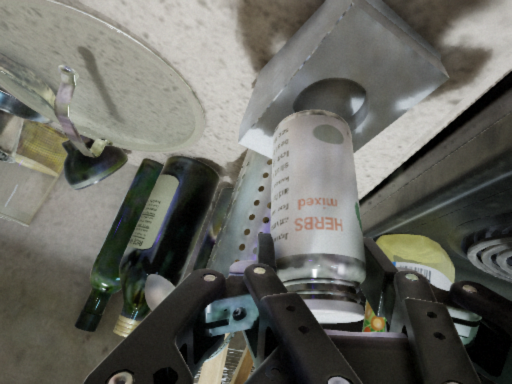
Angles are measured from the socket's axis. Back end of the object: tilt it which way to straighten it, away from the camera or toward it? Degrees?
Toward the camera, 9°
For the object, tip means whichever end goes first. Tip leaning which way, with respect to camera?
Toward the camera.
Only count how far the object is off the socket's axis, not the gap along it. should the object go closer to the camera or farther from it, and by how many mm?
closer to the camera, 3 mm
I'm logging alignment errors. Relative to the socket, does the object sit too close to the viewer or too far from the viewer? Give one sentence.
It sits too far from the viewer.
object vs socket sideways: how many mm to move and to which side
13 mm, right
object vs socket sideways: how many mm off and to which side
13 mm, left
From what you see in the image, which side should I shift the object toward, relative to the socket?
The right
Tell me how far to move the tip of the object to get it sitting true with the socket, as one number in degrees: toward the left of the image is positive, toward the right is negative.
2°
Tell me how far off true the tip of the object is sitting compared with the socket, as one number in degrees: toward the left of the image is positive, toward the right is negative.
-2°
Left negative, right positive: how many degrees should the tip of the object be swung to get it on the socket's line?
-2°
